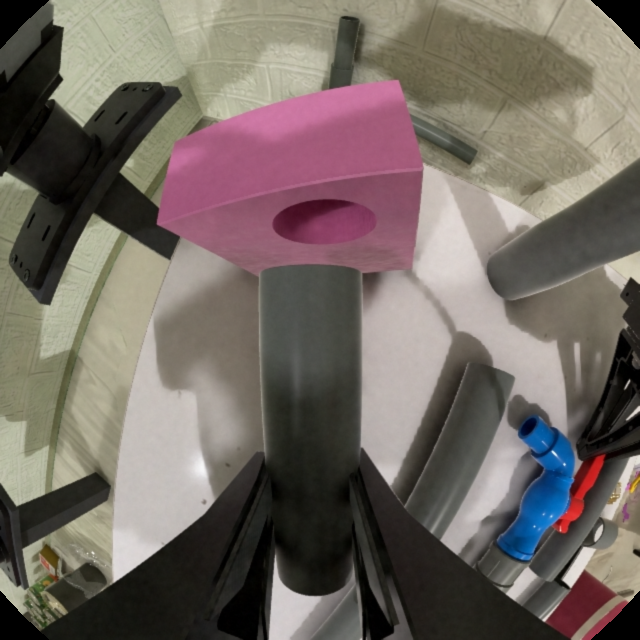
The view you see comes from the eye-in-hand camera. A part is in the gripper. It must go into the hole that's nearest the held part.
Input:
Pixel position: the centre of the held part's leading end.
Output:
[310, 273]

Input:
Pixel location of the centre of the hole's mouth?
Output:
[324, 225]

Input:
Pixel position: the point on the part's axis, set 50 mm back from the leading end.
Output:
[312, 456]

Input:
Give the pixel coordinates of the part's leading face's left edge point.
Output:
[260, 274]

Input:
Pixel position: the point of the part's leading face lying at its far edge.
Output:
[312, 279]

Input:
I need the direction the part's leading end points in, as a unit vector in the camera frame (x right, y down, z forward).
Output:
[-0.01, -1.00, -0.01]

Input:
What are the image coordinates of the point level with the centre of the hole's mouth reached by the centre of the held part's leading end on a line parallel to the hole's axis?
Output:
[309, 218]

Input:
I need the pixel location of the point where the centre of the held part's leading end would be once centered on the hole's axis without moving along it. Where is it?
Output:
[326, 277]

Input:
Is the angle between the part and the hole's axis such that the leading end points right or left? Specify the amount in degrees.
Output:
right, 1°

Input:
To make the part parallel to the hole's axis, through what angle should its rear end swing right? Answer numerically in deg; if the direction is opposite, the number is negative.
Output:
1

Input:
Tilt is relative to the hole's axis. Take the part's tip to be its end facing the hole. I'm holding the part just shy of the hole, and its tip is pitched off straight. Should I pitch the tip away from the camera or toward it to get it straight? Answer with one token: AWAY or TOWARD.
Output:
AWAY

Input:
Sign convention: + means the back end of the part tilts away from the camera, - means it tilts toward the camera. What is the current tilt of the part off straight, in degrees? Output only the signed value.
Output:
+7

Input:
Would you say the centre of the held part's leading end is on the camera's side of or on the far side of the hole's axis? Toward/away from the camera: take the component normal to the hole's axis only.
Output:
camera's side

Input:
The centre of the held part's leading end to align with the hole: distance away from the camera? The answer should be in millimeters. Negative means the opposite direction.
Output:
5

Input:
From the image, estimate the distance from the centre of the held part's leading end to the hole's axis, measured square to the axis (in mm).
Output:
7 mm
